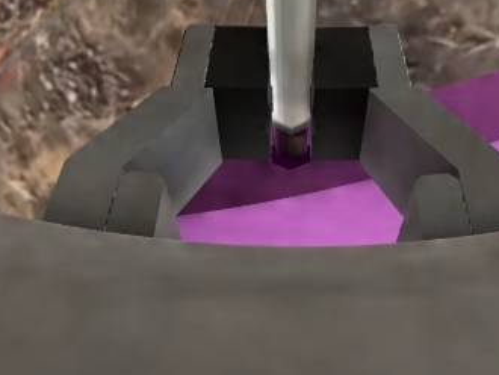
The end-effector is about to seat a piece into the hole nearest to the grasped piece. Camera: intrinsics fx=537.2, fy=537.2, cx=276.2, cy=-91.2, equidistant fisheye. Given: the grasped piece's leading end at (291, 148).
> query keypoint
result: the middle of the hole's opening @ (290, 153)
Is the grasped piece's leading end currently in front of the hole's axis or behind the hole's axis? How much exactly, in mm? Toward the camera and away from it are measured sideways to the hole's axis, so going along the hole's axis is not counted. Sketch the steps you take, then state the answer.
Leading end at (291, 148), hole at (290, 153)
Gap along the axis ≈ 1.4 mm
Pushed straight in, it lands at (291, 152)
Its miss has a component of 0.8 px away from the viewer
Scale that way ≈ 3.13 px/mm
Offset = 0.8 / 3.13 = 0.3 mm
Answer: behind, 0.3 mm
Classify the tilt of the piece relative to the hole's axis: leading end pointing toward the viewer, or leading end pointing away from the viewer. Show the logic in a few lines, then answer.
If it were straight, the piece would be seen about 46° from end-on
It's seen about 29° from end-on
Its back end leans 46 - 29 = 17° toward the viewer, so its leading end points away from the viewer
Answer: away
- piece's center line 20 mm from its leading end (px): (291, 97)
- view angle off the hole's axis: 46°
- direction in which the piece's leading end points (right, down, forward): [0.02, 0.81, 0.58]
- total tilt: 17°
